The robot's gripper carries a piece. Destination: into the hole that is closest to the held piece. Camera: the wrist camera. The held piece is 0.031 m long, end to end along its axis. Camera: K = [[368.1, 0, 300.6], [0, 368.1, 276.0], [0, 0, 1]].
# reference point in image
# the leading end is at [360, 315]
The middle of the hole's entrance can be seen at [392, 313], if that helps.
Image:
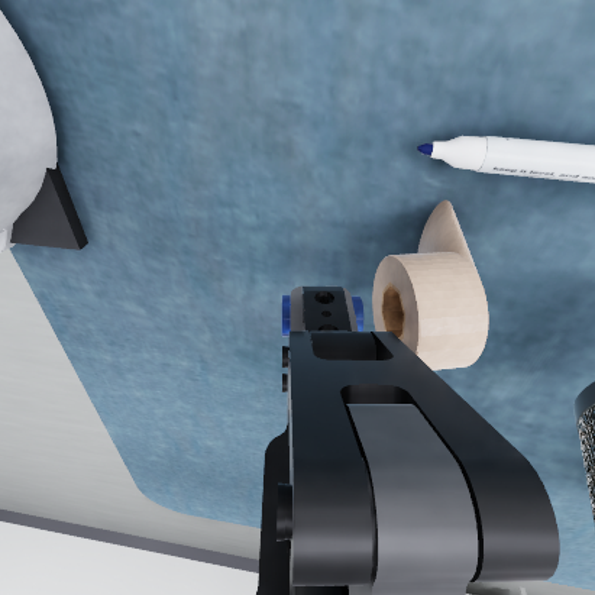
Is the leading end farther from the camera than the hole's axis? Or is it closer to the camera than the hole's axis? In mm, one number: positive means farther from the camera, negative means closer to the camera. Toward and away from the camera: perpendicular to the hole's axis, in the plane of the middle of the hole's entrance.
4
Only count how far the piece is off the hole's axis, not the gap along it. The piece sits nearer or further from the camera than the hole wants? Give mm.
Further, 4 mm.
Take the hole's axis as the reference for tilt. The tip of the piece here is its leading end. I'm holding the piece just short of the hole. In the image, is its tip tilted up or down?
Down
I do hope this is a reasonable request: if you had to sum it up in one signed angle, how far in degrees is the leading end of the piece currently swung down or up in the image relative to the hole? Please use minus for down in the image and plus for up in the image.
-4°
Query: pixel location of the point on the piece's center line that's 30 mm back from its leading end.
[284, 315]
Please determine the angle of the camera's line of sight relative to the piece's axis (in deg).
78 degrees
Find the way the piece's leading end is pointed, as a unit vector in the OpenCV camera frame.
[1.00, 0.00, 0.05]
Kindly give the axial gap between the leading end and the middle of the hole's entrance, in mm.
12 mm
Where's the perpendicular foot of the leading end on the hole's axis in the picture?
[362, 315]
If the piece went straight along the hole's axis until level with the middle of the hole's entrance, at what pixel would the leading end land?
[388, 313]
